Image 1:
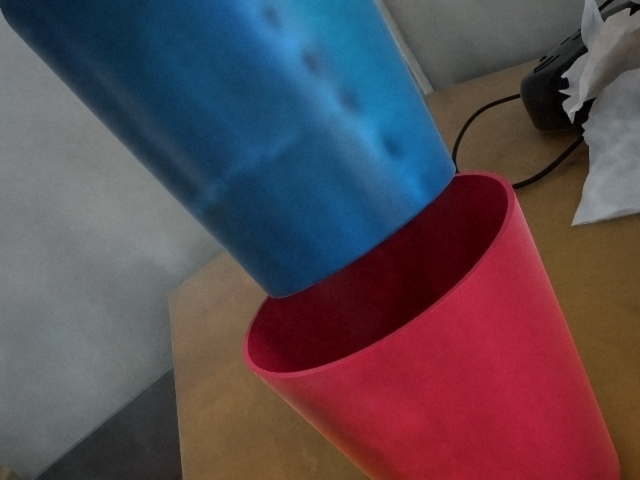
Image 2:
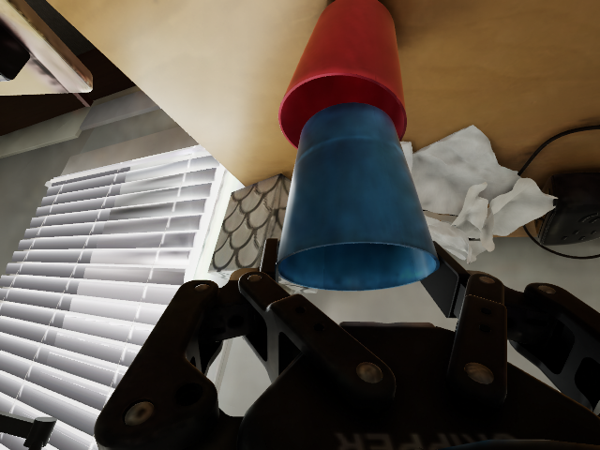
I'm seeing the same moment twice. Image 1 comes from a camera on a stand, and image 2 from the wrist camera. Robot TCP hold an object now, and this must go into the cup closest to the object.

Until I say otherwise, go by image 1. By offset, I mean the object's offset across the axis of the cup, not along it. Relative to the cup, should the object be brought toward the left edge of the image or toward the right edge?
It should be brought toward the left edge.
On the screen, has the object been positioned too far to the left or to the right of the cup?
It has been positioned too far to the right.
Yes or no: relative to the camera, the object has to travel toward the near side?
Yes
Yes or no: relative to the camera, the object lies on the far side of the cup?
Yes
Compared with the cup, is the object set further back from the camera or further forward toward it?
Further back
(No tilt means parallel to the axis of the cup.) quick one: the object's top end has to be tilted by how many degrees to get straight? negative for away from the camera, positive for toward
+9°
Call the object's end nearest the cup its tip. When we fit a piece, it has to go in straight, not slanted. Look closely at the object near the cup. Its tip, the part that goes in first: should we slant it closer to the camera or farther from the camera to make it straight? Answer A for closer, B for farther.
B
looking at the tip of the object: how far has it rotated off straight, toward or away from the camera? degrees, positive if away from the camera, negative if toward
-9°
